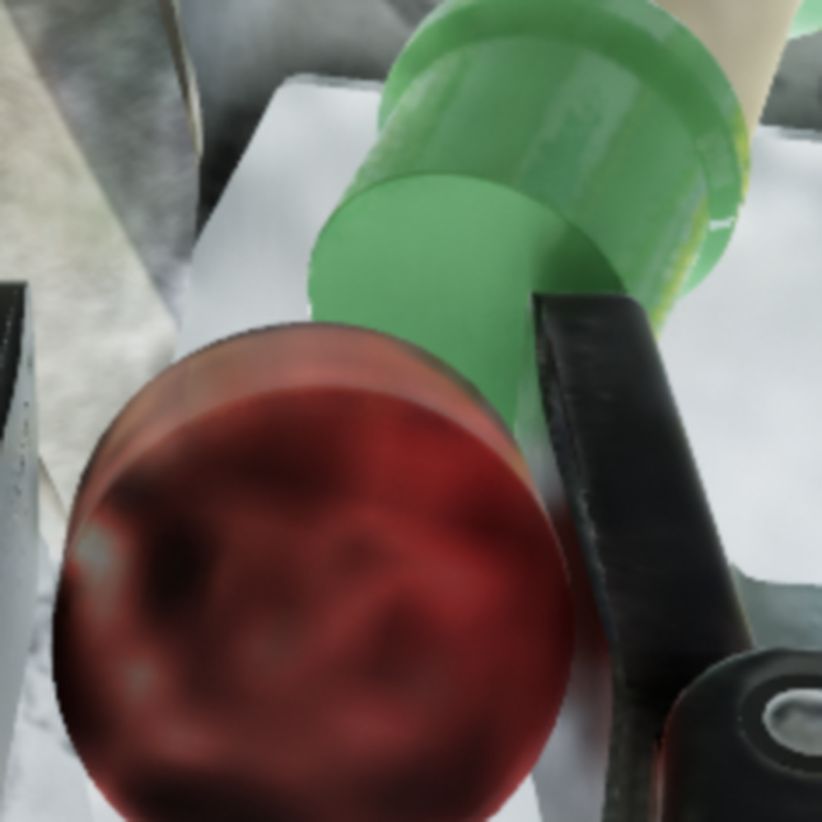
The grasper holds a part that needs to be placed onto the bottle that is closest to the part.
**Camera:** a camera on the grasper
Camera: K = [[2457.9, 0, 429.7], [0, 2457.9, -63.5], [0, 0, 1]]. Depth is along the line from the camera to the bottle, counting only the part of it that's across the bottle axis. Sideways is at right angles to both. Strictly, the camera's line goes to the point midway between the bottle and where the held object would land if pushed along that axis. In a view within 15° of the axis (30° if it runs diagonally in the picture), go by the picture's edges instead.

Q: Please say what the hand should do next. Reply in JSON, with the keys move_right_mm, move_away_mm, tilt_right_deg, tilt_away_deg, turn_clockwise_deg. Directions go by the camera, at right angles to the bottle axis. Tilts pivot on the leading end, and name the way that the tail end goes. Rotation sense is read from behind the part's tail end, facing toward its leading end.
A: {"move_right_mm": 1.7, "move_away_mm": 2.6, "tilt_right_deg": -14, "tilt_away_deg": 30, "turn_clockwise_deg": 0}
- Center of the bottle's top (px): (469, 324)
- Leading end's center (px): (305, 552)
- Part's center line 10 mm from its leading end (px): (318, 630)
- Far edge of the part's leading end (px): (219, 769)
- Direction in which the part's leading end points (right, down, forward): [-0.11, -0.12, 0.99]
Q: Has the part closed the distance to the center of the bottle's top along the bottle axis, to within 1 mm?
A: No
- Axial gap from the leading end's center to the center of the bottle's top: 25.1 mm
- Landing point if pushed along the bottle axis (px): (461, 281)
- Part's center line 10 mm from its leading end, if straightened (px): (227, 687)
